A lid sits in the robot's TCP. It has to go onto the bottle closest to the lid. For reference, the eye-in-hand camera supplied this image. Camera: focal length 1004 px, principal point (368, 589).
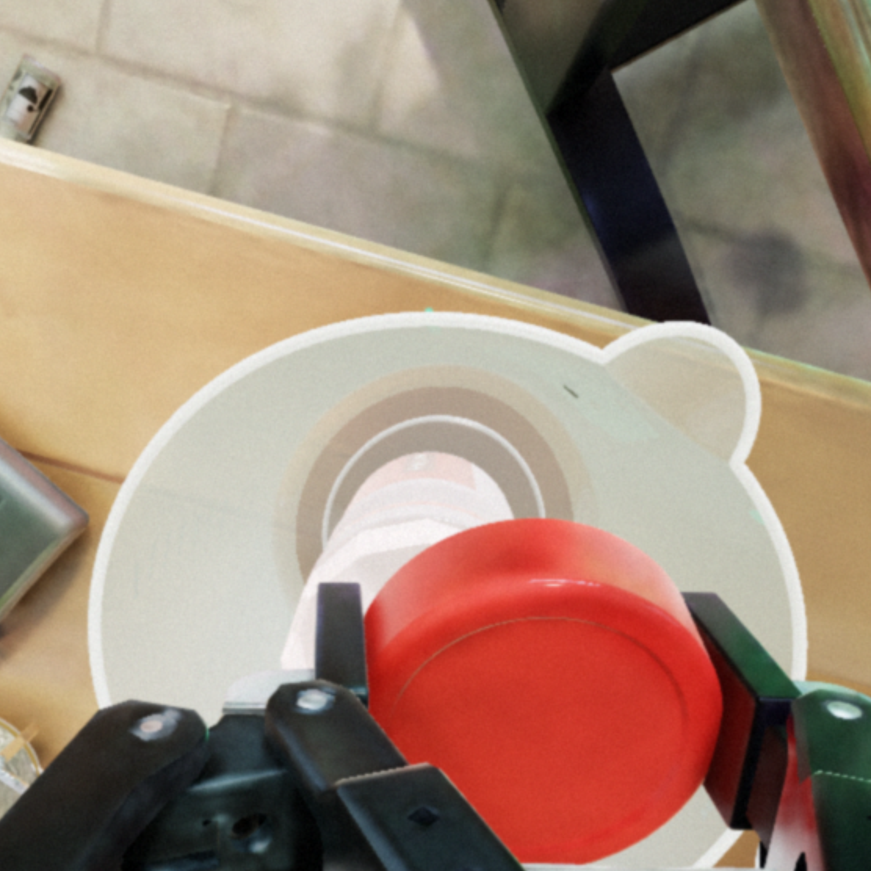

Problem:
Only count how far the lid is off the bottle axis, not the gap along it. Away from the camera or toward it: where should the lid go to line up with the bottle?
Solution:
Away from it
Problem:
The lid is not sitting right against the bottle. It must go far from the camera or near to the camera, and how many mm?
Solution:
Far from the camera, by 3 mm.
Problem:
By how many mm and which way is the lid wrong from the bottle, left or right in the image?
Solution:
18 mm right
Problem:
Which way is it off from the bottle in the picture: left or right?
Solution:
Right
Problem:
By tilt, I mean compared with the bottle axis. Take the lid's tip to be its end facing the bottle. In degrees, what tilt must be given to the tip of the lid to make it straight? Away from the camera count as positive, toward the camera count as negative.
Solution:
+16.2°
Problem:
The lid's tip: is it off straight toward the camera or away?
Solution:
Toward, by 16.2°.
